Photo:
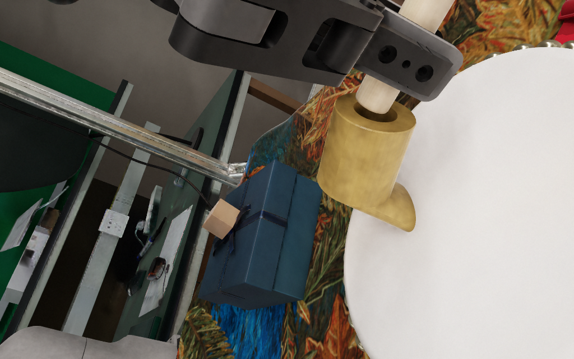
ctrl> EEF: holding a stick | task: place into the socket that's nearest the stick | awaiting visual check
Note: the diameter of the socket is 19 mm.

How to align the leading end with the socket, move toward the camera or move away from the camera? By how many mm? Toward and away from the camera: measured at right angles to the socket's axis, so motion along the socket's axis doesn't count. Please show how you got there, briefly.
Leading end at (370, 105), socket at (375, 111)
Gap along the axis ≈ 3.5 mm
Pushed straight in, it lands at (368, 112)
Its miss has a component of 3.2 px toward the camera
Scale that way ≈ 1.02 px/mm
Offset = 3.2 / 1.02 = 3.1 mm
Final answer: Away, 3.1 mm
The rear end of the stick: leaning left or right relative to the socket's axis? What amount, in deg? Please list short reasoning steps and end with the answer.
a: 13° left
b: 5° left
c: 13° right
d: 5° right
Leading end at (370, 105)
30 mm back along its center line: (408, 38)
If it were straight, that would be at (391, 33)
The difference has a component of 17.7 px right
At about 2.69 px/mm, that's 17.7 / 2.69 = 6.6 mm
Its rear end leans asin(6.6 / 30) = 13° that way, so its leading end points left
Final answer: c
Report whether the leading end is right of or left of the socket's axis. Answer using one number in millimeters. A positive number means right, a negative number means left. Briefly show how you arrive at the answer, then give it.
Leading end at (370, 105), socket at (375, 111)
Gap along the axis ≈ 3.5 mm
Pushed straight in, it lands at (368, 112)
Its miss has a component of 6.4 px left
Scale that way ≈ 2.4 px/mm
Offset = 6.4 / 2.4 = 2.7 mm
Final answer: -2.7
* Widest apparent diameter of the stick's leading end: 36 px
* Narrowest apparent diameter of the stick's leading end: 13 px
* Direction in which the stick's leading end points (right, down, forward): [-0.37, 0.75, 0.54]
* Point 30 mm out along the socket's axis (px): (396, 41)
